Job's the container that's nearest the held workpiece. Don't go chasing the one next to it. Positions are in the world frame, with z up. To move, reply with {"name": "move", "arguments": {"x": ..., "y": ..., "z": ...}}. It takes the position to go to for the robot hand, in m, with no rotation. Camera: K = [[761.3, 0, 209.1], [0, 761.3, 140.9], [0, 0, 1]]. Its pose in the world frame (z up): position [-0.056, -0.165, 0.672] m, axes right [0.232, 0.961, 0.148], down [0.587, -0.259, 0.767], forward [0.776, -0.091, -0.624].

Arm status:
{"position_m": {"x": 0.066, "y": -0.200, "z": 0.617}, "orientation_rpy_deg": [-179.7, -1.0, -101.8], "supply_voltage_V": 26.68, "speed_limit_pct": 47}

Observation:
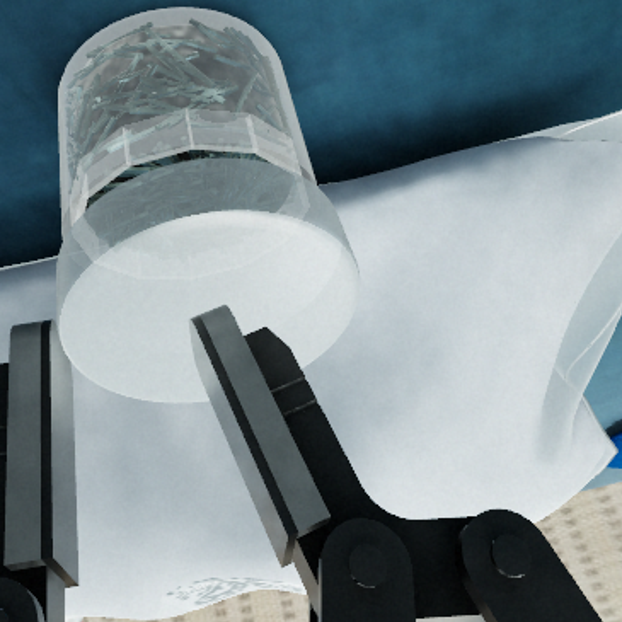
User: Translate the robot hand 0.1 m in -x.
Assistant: {"name": "move", "arguments": {"x": -0.034, "y": -0.200, "z": 0.617}}

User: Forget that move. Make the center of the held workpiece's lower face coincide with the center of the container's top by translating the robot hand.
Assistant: {"name": "move", "arguments": {"x": 0.068, "y": -0.201, "z": 0.605}}

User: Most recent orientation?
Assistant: [-179.7, -1.0, -101.8]
